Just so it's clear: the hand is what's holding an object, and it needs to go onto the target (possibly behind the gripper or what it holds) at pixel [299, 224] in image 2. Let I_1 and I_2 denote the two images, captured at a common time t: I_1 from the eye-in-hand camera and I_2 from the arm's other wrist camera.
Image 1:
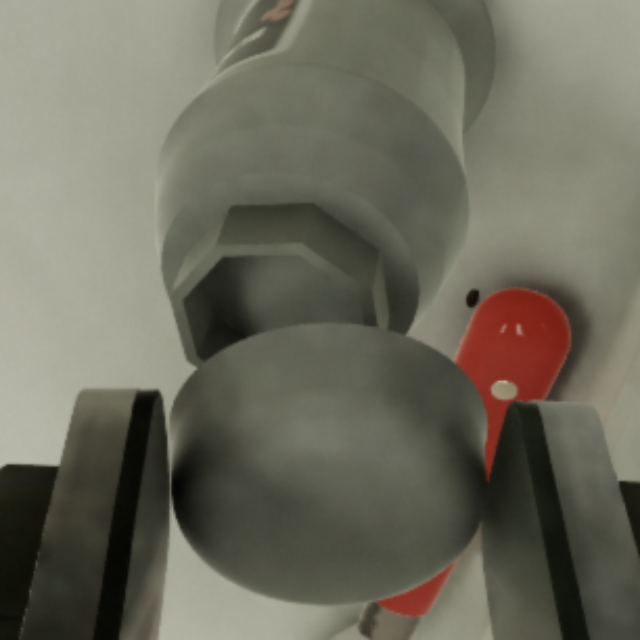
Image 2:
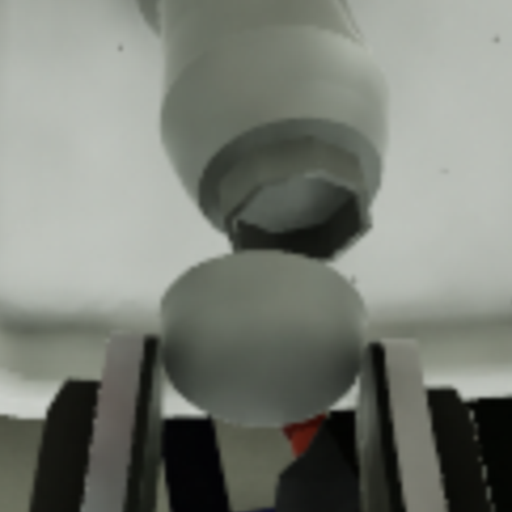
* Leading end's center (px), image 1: [328, 436]
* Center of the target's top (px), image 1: [275, 328]
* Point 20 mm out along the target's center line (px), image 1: [235, 468]
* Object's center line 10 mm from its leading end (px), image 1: [329, 528]
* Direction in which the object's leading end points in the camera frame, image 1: [0.00, -0.60, 0.80]
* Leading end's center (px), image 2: [262, 322]
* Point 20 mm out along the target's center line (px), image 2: [323, 329]
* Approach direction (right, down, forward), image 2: [-0.19, -0.65, 0.73]
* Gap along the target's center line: 16.3 mm
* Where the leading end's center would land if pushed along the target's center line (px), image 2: [247, 237]
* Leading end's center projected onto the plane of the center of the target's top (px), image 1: [350, 323]
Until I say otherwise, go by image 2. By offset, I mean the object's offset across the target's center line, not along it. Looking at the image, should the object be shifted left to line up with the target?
No
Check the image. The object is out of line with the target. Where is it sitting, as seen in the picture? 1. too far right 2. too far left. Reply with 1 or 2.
2
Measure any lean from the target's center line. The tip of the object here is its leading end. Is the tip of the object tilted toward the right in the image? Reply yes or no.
yes
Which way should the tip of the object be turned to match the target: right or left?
Left
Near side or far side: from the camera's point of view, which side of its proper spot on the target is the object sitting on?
Far side
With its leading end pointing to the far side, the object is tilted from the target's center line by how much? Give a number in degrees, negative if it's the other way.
6
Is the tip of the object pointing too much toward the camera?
No
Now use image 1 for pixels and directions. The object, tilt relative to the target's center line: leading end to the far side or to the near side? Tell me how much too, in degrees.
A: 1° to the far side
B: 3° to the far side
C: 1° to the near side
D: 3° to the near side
D
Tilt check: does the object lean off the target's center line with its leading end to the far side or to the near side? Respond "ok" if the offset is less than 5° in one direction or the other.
ok
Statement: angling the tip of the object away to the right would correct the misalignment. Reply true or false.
true
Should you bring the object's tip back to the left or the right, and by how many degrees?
The right, 10°
